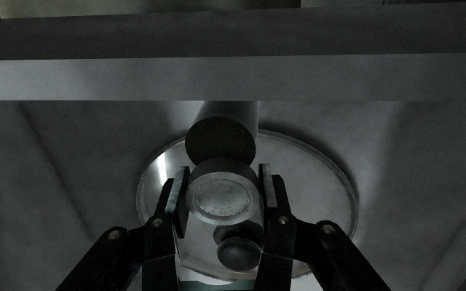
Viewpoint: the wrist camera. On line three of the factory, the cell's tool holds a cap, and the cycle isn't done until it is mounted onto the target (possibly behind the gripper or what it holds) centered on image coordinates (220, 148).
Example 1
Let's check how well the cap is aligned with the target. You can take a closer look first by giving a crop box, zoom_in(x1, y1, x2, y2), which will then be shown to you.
zoom_in(120, 80, 310, 270)
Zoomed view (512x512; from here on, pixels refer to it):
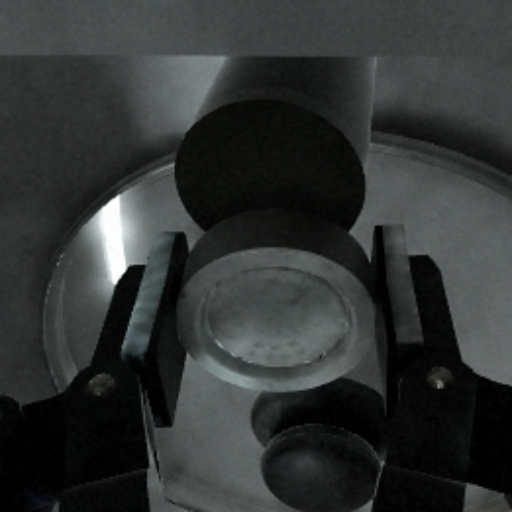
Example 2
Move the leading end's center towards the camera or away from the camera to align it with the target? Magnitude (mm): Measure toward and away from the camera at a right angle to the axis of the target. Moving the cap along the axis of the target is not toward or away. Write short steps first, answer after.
Leading end at [278, 282], target at [269, 185]
Gap along the axis ≈ 7.9 mm
Pushed straight on, it lands at [283, 259]
Its miss has a component of 68.7 px away from the camera
Scale that way ≈ 3.61 px/mm
Offset = 68.7 / 3.61 = 19.0 mm
So: towards, 19.0 mm
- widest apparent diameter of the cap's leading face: 188 px
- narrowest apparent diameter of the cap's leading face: 138 px
